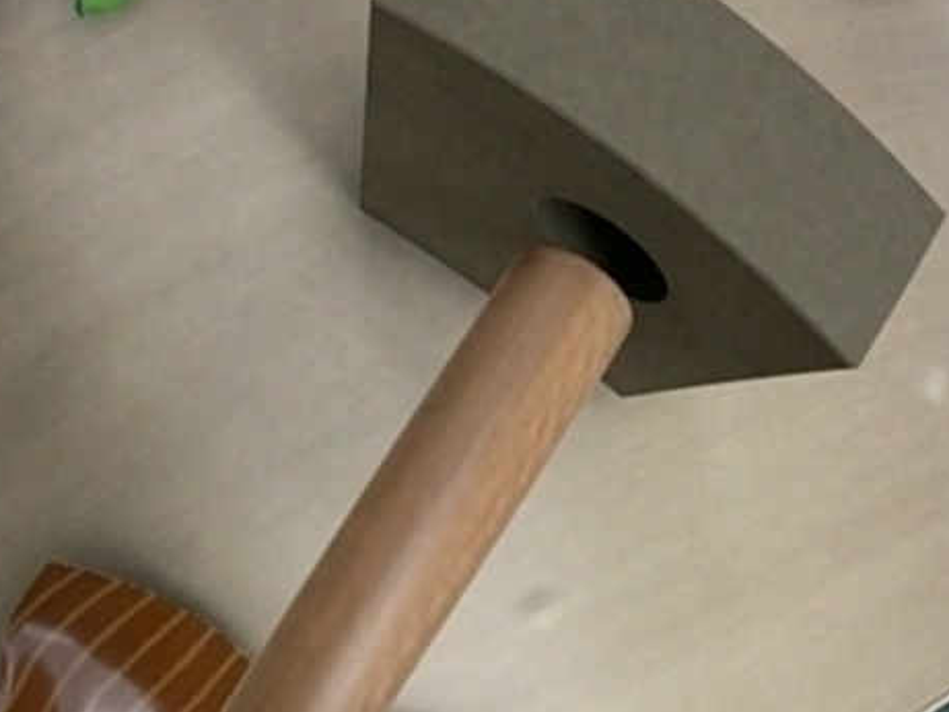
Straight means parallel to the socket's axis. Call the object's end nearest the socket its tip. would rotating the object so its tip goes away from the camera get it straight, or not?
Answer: no
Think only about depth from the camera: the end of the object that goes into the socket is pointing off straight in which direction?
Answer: Away from the camera
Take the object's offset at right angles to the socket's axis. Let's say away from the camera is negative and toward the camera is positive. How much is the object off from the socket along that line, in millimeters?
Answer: -2 mm
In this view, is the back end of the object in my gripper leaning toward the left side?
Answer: No
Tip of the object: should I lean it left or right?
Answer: Right.
